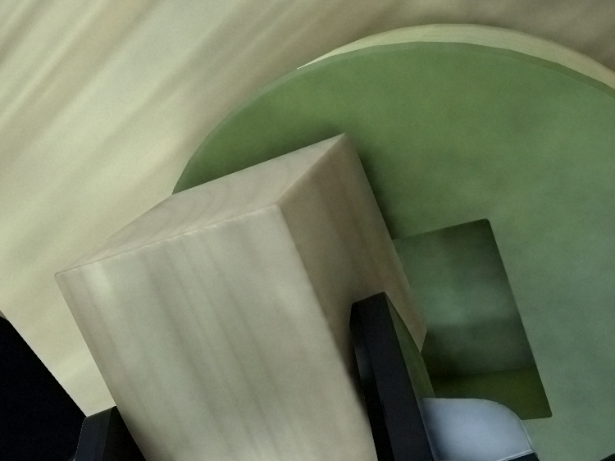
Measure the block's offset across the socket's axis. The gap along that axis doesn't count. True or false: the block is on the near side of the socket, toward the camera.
True

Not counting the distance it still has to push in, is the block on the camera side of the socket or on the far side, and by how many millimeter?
On the camera side, 8 mm.

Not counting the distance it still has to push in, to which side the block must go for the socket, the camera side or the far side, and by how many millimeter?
To the far side, 8 mm.

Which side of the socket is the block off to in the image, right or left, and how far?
Left, 34 mm

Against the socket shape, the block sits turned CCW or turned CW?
CCW
